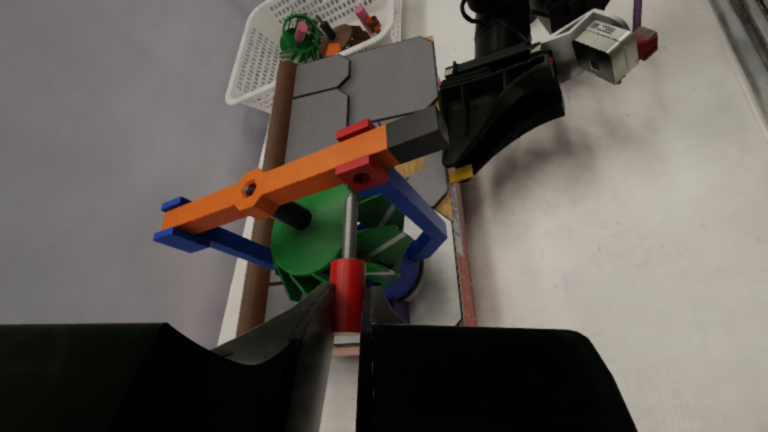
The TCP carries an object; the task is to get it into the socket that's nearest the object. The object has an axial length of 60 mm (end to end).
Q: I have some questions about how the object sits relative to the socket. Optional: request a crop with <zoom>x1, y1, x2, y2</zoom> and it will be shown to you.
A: <zoom>290, 160, 400, 270</zoom>
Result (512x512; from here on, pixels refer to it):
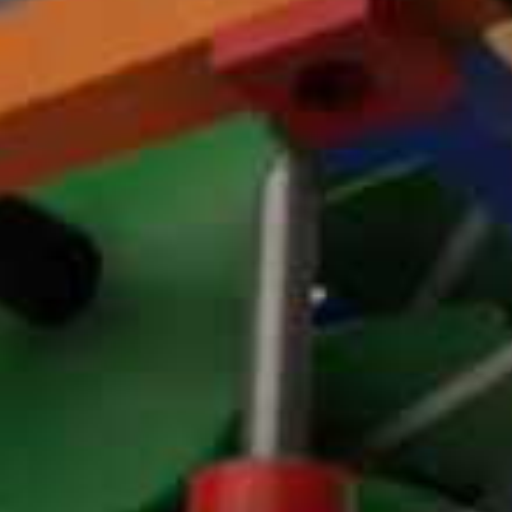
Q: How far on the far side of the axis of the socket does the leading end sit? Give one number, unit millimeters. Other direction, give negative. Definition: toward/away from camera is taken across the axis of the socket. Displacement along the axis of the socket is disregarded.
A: -0.9
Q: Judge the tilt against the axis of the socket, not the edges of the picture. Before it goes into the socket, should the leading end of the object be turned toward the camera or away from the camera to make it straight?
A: away
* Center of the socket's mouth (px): (336, 86)
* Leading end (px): (286, 159)
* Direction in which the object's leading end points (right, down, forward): [0.00, -0.91, 0.41]
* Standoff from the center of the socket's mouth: 8.8 mm
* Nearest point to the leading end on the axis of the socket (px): (337, 163)
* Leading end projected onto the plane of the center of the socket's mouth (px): (286, 81)
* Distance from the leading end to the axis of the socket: 5.0 mm
